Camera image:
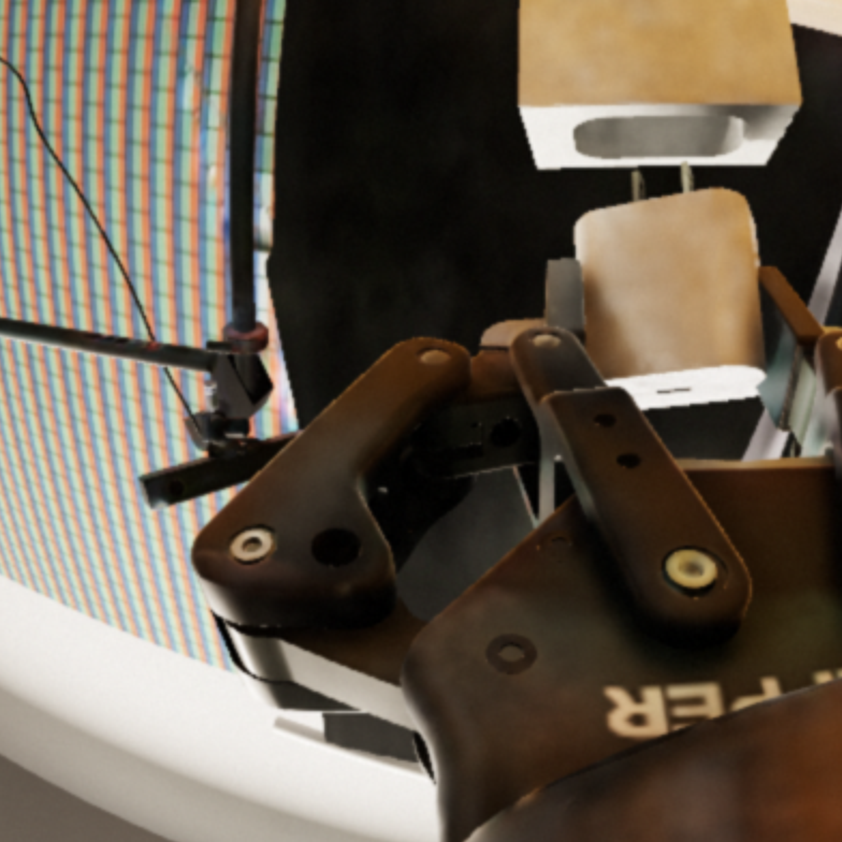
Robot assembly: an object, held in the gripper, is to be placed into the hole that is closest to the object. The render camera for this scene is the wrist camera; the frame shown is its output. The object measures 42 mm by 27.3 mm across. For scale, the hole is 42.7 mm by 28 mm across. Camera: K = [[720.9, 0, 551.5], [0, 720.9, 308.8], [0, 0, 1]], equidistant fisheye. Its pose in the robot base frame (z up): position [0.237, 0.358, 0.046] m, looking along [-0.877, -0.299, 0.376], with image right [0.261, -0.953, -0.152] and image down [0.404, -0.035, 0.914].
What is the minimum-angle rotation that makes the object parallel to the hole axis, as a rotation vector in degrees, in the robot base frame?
[4, -13, -3]

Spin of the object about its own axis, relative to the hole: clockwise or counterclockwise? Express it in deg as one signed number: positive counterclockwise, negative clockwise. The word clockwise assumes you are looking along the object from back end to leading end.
+19

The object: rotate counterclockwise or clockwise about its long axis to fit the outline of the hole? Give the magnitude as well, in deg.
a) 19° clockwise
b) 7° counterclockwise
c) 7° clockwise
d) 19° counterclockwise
a

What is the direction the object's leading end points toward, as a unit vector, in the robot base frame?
[-0.70, -0.09, -0.71]

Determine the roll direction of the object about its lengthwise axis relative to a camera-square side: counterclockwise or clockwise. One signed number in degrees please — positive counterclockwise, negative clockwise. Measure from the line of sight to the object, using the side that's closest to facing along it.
+14

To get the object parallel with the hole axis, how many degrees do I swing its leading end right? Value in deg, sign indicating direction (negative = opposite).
+1

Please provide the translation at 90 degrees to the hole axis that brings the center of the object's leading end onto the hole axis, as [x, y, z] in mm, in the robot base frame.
[4.9, 2.9, -3.1]

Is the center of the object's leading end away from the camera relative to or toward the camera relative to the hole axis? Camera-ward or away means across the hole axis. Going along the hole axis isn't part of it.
away

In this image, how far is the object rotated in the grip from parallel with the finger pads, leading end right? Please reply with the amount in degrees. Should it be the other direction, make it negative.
0

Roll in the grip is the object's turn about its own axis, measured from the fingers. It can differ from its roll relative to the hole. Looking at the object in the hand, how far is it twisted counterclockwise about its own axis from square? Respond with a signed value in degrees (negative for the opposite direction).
+25

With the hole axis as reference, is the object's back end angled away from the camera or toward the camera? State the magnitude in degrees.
toward, 14°

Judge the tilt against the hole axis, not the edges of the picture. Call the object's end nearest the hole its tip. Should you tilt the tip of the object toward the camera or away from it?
toward

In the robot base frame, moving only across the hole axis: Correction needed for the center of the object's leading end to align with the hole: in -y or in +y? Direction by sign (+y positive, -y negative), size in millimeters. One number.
+2.9

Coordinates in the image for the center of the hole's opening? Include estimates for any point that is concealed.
(660, 138)

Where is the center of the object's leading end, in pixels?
(661, 169)

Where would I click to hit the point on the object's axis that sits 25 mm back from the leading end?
(667, 257)

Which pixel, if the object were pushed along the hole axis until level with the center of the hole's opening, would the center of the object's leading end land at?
(660, 147)

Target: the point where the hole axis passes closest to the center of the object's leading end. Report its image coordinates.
(661, 160)
